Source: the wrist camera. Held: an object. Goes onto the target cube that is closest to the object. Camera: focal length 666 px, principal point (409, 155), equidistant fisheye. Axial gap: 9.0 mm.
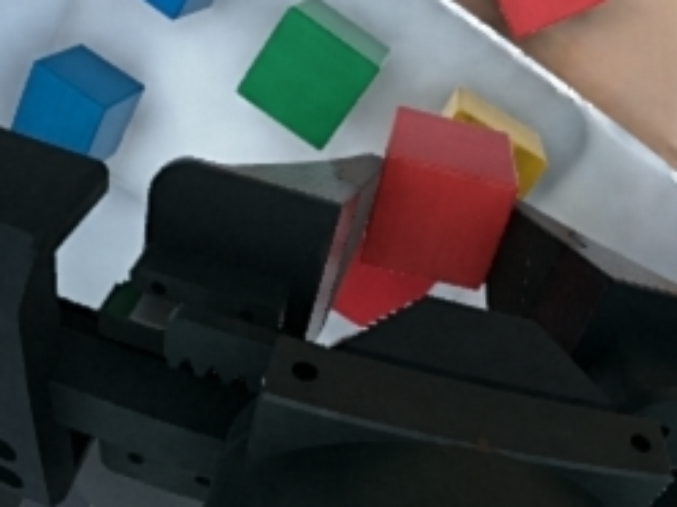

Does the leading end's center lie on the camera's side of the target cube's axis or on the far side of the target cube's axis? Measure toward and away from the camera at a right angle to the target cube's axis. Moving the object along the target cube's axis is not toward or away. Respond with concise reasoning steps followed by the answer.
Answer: Leading end at (439, 168), target cube at (475, 180)
Gap along the axis ≈ 9.0 mm
Pushed straight on, it lands at (440, 156)
Its miss has a component of 22.4 px towards the camera
Scale that way ≈ 3.36 px/mm
Offset = 22.4 / 3.36 = 6.7 mm
Answer: camera's side
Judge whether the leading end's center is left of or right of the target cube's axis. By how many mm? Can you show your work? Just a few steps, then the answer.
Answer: Leading end at (439, 168), target cube at (475, 180)
Gap along the axis ≈ 9.0 mm
Pushed straight on, it lands at (440, 156)
Its miss has a component of 35.6 px left
Scale that way ≈ 3.59 px/mm
Offset = 35.6 / 3.59 = 9.9 mm
Answer: 9.9 mm left
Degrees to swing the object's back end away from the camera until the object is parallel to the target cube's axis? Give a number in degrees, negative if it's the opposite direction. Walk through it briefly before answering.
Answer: If it were straight, the object would be seen about 20° from end-on
It's seen about 27° from end-on
Its back end leans 27 - 20 = 7° away from the camera, so its leading end points towards the camera
Answer: -7
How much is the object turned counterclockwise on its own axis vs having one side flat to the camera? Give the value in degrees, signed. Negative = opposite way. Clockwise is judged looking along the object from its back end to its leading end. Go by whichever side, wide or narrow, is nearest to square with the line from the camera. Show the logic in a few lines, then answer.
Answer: Across its leading end, its midline runs from (384, 154) to (493, 181)
Square to the camera, that would run from (382, 165) to (496, 170)
So it's rolled about 13° clockwise
Answer: -13
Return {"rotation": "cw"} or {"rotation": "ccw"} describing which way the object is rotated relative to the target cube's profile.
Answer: {"rotation": "ccw"}
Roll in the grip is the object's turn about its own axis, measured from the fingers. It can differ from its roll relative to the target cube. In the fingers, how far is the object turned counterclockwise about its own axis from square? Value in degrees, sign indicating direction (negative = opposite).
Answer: 2
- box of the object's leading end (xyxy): [371, 102, 510, 227]
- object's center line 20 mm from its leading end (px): (437, 206)
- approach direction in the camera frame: [0.08, -0.33, 0.94]
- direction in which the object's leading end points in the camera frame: [0.06, -0.44, 0.90]
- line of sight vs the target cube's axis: 21 degrees
